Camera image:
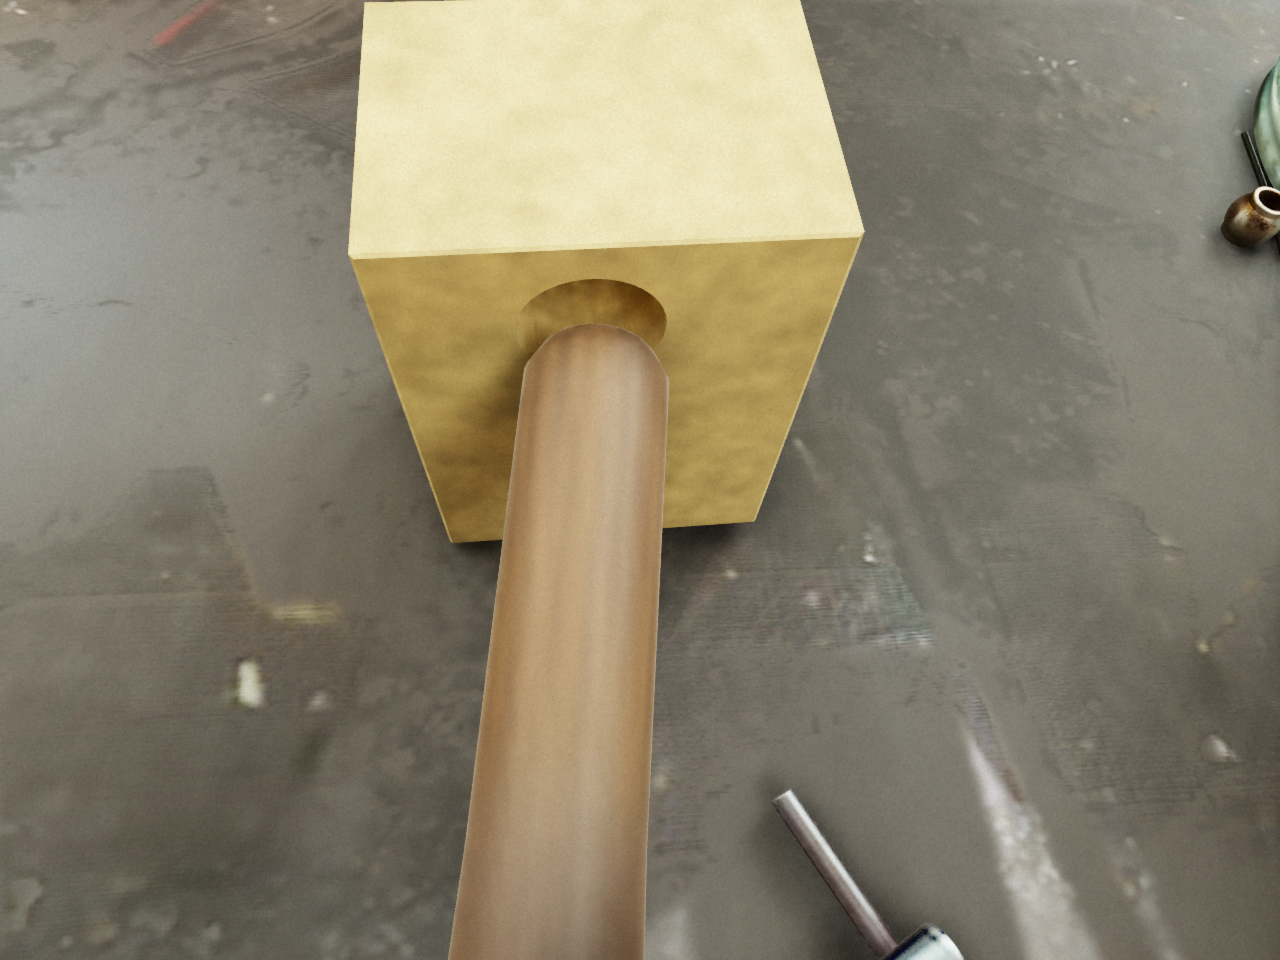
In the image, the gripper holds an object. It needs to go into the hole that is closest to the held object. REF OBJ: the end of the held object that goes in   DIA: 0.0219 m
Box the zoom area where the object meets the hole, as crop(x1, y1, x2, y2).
crop(260, 20, 1040, 800)
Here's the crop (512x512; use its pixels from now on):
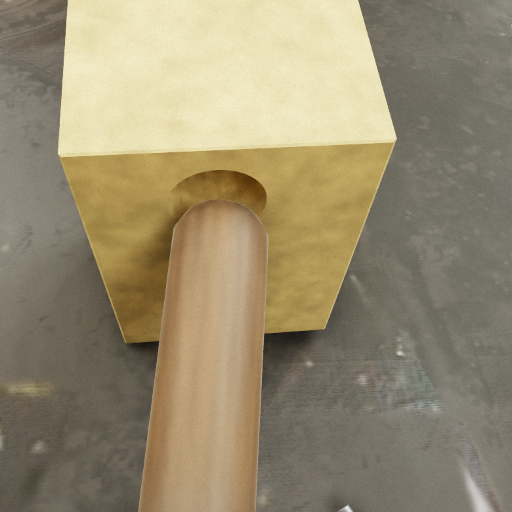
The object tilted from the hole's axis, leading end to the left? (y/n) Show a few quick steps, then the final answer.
Leading end at (222, 220)
50 mm back along its center line: (203, 430)
If it were straight, that would be at (242, 431)
The difference has a component of 38.0 px to the left
At about 5.16 px/mm, that's 38.0 / 5.16 = 7.4 mm
Its tail end leans asin(7.4 / 50) = 9° that way, so its leading end points to the right
Final answer: No
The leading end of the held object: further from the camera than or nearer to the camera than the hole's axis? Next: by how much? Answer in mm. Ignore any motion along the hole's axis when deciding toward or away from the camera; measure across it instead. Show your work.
Leading end at (222, 220), hole at (217, 202)
Gap along the axis ≈ 2.1 mm
Pushed straight in, it lands at (221, 213)
Its miss has a component of 10.8 px further from the camera
Scale that way ≈ 2.59 px/mm
Offset = 10.8 / 2.59 = 4.2 mm
Final answer: Further, 4.2 mm
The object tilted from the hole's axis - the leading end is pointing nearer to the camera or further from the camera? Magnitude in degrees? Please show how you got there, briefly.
If it were straight, the object would be seen about 55° from end-on
It's seen about 54° from end-on
Its tail end leans 55 - 54 = 1° nearer to the camera, so its leading end points further from the camera
Final answer: Further, 1°
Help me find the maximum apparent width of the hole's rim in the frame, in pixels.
100 px
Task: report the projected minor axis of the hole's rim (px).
61 px
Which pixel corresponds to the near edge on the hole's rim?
(214, 170)
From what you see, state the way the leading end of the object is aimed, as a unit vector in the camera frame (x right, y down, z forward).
[0.05, -0.88, 0.48]
